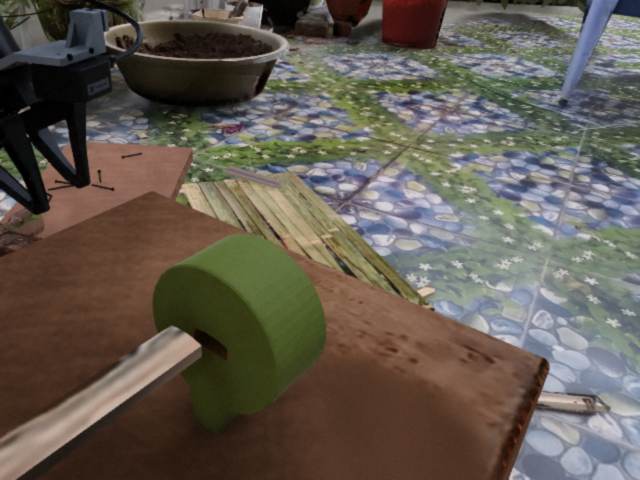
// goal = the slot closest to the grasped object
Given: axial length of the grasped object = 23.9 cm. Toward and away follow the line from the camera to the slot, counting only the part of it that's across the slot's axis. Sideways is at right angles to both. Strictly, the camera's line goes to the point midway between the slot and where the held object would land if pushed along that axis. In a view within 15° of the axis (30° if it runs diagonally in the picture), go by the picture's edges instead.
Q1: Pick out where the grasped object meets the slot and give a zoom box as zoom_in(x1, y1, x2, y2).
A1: zoom_in(50, 260, 230, 440)
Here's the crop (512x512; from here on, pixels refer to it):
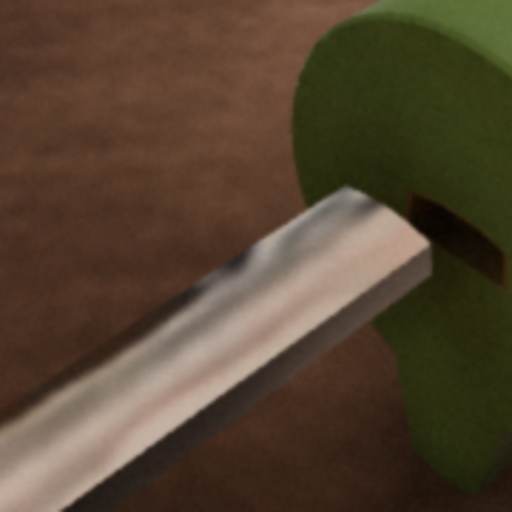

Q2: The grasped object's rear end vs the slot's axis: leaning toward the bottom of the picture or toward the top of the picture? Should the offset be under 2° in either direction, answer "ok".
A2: ok
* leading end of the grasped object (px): [386, 225]
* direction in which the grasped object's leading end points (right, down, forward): [0.57, -0.38, 0.73]
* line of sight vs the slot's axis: 57°
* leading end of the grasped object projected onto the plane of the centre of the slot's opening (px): [424, 199]
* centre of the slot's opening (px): [457, 235]
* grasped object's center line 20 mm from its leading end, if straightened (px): [230, 332]

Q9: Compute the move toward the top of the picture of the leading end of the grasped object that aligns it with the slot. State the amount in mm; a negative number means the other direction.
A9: -5.1

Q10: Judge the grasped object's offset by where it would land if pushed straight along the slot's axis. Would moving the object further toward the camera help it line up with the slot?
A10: Yes

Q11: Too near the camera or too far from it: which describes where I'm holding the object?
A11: Too far from it.
